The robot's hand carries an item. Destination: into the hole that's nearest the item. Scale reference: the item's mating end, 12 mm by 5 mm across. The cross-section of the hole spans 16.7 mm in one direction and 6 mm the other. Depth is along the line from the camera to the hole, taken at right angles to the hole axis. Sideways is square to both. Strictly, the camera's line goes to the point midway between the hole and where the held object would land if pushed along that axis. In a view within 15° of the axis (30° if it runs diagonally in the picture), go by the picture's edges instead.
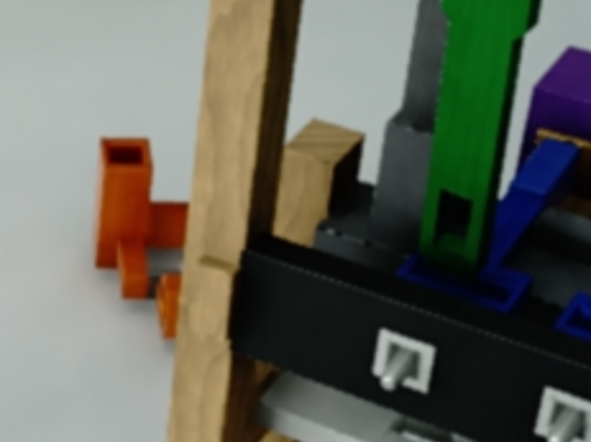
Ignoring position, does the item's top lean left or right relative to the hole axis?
left
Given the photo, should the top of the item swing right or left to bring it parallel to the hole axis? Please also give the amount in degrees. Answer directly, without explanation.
2° right
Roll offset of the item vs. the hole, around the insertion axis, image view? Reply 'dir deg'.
cw 7
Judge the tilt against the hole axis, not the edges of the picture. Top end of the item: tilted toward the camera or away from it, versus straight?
Toward
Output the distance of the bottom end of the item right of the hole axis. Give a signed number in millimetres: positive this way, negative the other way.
-2.3
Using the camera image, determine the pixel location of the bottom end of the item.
(450, 272)
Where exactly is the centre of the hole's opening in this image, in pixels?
(462, 277)
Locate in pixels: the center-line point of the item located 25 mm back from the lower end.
(466, 166)
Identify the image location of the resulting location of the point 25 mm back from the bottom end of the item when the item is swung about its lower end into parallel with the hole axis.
(472, 160)
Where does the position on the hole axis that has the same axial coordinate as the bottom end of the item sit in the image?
(463, 273)
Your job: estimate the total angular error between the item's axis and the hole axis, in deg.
6
